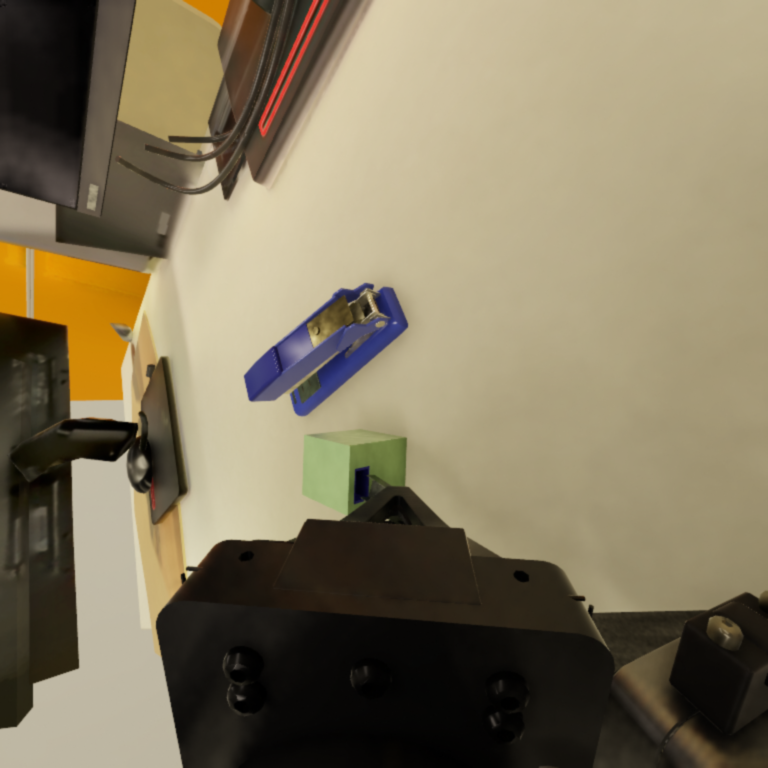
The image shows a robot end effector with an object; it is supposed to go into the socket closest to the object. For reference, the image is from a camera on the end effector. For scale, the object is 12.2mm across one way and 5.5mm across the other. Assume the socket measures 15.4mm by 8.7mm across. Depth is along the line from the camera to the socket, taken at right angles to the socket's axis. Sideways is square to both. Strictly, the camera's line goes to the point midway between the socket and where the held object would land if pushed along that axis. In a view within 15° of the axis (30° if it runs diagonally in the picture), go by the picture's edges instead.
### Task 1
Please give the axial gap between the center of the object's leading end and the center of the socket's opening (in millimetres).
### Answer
4.0 mm
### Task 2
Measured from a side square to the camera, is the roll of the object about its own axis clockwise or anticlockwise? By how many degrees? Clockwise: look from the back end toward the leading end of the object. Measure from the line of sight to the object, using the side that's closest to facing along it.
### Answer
anticlockwise, 26 degrees
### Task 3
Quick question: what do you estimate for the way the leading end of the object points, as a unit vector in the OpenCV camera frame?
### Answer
[-0.64, -0.19, 0.75]
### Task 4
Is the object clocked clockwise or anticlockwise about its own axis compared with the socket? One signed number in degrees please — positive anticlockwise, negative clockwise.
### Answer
-8
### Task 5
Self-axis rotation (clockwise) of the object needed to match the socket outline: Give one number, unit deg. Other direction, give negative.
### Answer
-8
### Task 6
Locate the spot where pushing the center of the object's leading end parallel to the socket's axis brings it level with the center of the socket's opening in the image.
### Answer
(362, 484)
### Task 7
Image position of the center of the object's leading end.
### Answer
(367, 486)
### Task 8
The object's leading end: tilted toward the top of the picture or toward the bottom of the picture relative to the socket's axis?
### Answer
up
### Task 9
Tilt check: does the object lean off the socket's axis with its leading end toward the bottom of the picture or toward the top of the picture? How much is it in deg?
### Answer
up, 11 degrees
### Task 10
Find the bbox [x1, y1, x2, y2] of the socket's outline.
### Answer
[354, 468, 368, 501]
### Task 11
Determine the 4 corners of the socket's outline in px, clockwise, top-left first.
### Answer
(355, 471), (368, 468), (367, 497), (354, 501)
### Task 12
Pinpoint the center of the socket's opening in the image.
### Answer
(361, 484)
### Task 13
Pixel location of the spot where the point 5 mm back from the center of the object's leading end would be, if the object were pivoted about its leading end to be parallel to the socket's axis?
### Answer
(374, 488)
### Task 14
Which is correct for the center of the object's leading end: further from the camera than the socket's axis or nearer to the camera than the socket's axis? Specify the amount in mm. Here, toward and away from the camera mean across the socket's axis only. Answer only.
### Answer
further, 0.3 mm
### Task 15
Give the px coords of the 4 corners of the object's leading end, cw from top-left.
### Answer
(366, 474), (374, 474), (368, 497), (360, 497)
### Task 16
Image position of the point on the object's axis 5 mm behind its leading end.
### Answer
(373, 490)
